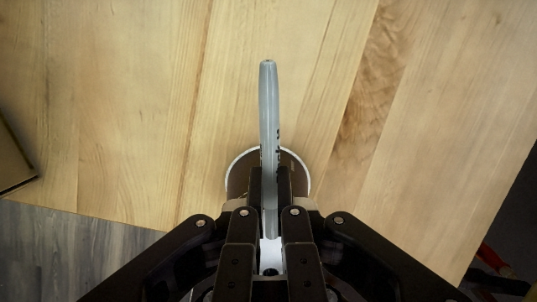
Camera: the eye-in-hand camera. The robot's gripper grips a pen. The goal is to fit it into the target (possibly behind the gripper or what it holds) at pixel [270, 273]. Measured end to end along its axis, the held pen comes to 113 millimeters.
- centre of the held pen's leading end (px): (271, 234)
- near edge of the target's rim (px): (270, 278)
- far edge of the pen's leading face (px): (271, 229)
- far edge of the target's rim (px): (270, 268)
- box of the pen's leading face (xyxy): [265, 229, 278, 239]
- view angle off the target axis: 49°
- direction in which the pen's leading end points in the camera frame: [0.02, 0.87, 0.49]
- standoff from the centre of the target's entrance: 35.2 mm
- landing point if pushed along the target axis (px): (273, 277)

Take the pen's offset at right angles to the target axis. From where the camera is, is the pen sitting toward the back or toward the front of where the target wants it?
front

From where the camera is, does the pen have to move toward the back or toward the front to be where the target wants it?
back

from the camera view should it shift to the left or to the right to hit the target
to the left

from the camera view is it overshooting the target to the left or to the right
to the right

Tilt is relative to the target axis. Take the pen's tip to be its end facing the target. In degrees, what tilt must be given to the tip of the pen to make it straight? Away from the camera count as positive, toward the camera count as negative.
-11°

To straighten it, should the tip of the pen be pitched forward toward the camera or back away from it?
The tip should be pitched forward toward the camera.
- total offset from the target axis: 4.6 mm
